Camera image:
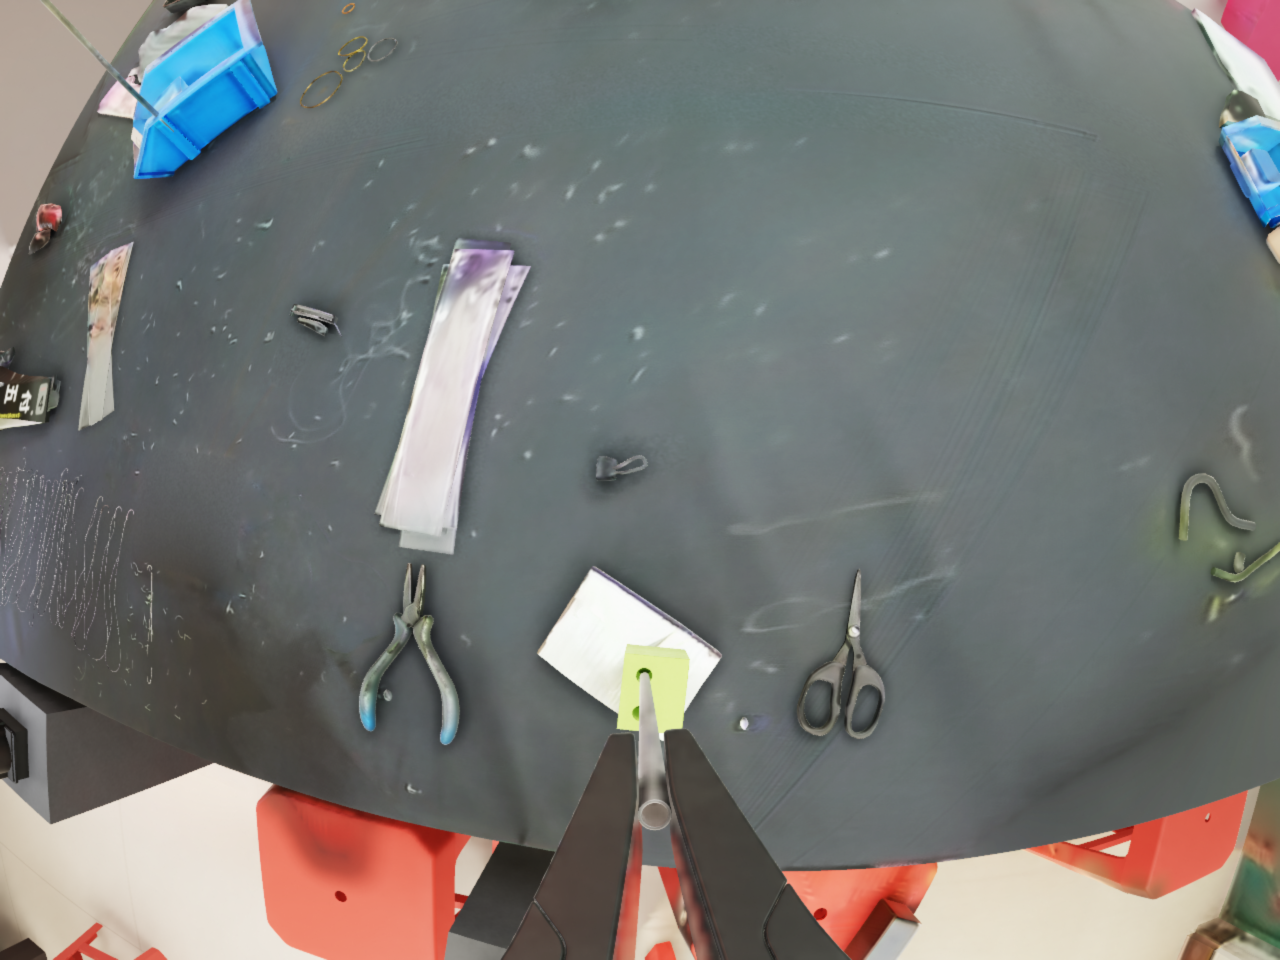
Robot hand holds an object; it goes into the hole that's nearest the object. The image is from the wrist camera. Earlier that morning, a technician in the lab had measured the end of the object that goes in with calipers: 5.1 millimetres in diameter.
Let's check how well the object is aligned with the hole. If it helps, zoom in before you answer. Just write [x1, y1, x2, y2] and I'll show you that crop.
[580, 630, 680, 730]
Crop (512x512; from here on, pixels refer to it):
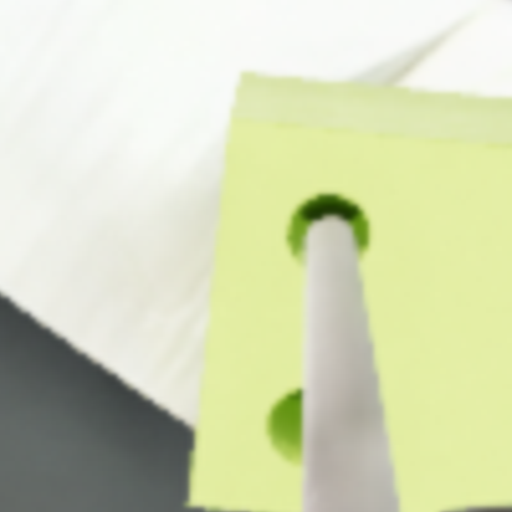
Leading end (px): (330, 240)
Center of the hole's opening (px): (328, 234)
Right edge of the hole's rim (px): (370, 234)
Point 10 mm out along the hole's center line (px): (328, 250)

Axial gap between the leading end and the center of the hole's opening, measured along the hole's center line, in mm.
Can't tell exactly from nearly end-on: roughly 5 to 41 mm. A look from the side would settle it.
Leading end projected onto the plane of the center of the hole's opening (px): (330, 200)

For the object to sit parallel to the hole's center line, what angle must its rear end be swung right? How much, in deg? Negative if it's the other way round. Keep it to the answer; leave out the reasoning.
-0.4

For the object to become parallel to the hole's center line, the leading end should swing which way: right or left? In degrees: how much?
Right, 0.4°

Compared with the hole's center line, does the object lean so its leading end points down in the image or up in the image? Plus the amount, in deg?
Down, 4.8°

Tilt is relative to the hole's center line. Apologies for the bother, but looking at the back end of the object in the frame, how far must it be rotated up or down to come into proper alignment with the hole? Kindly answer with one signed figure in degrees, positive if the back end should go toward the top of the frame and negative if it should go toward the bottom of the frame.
-4.8°

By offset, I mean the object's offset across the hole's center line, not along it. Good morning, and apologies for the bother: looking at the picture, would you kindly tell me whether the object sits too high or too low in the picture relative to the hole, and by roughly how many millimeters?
Too high, by 3.9 mm

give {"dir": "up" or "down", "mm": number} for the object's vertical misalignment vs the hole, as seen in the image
{"dir": "up", "mm": 3.9}
